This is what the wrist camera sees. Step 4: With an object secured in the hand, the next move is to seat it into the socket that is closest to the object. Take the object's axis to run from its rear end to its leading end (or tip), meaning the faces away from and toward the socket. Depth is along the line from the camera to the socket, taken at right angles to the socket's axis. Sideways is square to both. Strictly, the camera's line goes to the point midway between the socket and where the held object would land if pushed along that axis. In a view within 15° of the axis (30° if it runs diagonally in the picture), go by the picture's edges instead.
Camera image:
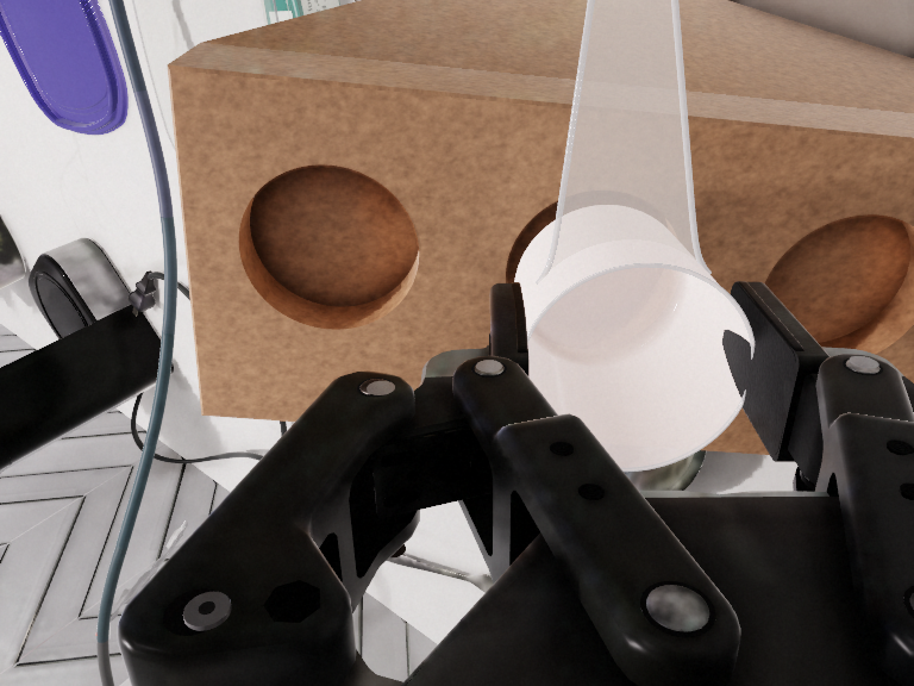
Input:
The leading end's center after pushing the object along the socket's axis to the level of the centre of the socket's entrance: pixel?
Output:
[594, 274]
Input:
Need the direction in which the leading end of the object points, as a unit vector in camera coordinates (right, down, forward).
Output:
[0.01, -0.45, 0.89]
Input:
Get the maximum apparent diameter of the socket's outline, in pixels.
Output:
179
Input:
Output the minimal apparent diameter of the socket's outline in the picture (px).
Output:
154
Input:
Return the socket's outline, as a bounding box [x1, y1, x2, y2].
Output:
[506, 190, 681, 348]
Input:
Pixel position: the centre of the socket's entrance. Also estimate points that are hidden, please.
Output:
[593, 274]
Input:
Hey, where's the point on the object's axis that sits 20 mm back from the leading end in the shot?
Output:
[611, 317]
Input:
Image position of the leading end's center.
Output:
[598, 284]
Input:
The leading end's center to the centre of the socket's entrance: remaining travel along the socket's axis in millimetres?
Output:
6 mm
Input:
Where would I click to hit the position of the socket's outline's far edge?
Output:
[618, 342]
